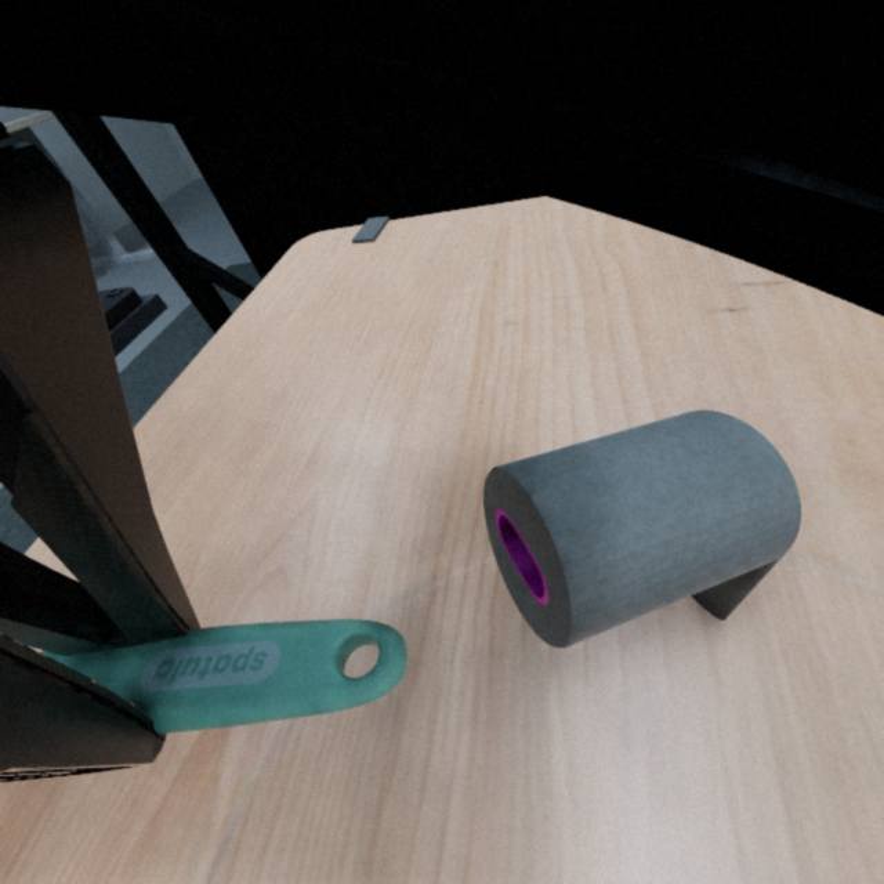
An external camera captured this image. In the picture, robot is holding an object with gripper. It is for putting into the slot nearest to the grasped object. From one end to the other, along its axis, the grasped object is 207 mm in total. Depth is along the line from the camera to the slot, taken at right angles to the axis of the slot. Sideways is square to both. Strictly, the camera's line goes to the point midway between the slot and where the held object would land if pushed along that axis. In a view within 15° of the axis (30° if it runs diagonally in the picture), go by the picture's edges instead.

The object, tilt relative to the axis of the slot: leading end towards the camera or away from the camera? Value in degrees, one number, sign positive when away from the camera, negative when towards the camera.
-12
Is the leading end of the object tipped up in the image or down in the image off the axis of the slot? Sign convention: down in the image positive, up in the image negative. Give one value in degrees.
13
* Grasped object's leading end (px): [407, 656]
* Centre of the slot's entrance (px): [519, 554]
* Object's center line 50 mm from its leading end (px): [138, 682]
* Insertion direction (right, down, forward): [0.94, -0.24, 0.23]
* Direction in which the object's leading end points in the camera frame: [0.99, -0.12, -0.04]
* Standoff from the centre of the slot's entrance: 25.5 mm
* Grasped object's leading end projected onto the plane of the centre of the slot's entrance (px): [533, 608]
